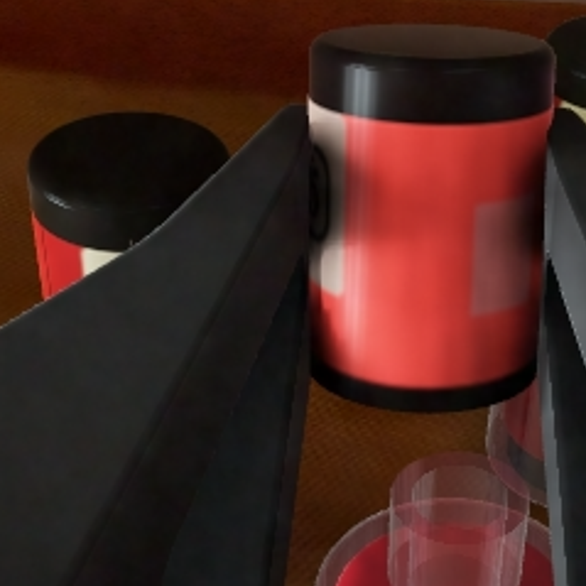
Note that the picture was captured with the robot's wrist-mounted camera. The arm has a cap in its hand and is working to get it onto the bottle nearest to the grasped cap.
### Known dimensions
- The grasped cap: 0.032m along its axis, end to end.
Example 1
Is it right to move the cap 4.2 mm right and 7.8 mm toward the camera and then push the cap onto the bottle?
Not yet. Tilt the cap's top 15.1° toward the camera, pivoting on its lower end. Then make that move, and push it straight on.

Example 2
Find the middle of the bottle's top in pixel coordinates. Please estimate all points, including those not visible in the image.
(460, 496)

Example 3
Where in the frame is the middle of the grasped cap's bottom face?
(422, 364)

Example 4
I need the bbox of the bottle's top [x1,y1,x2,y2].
[389, 450, 530, 545]

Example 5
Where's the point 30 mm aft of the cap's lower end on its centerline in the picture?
(432, 59)

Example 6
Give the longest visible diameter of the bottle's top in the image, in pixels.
141 px

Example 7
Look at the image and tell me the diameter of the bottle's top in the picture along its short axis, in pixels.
93 px

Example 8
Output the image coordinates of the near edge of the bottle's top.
(458, 545)

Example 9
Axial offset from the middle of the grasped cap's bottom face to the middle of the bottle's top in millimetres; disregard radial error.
10.2 mm

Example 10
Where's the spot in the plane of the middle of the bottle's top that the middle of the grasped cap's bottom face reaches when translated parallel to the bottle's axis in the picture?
(419, 440)

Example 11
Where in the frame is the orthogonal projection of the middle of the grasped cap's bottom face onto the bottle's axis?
(465, 419)

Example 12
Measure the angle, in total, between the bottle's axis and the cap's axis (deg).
15.1°

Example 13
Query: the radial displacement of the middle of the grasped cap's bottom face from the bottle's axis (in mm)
8.8 mm
